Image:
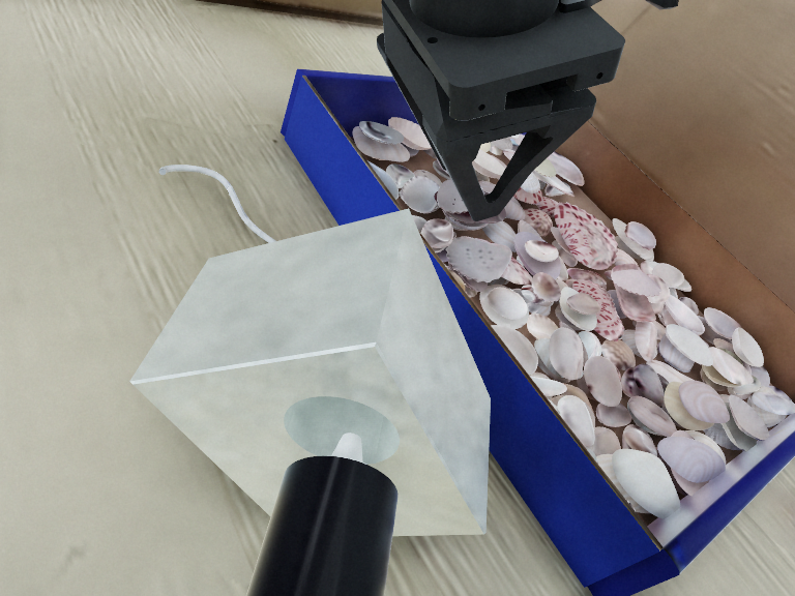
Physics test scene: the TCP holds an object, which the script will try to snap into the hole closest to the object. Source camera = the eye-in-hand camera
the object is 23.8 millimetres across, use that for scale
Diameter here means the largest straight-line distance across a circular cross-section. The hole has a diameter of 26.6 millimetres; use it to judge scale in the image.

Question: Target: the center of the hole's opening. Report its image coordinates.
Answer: (341, 432)

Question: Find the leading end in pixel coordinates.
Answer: (351, 438)

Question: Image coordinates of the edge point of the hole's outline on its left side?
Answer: (283, 418)

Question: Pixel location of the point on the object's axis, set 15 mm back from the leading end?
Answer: (337, 502)

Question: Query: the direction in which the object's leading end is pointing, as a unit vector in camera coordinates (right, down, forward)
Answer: [0.13, -0.66, 0.74]

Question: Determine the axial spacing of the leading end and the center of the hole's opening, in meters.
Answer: 0.0017

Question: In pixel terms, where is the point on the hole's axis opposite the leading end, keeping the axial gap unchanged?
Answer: (339, 439)

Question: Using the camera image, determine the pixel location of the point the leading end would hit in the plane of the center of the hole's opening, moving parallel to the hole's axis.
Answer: (353, 432)

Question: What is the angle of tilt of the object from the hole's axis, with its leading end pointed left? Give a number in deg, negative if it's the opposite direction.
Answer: 1

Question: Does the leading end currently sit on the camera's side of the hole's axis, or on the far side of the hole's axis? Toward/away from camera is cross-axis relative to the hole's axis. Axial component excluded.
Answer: Camera's side

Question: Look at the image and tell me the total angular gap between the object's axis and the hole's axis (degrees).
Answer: 2
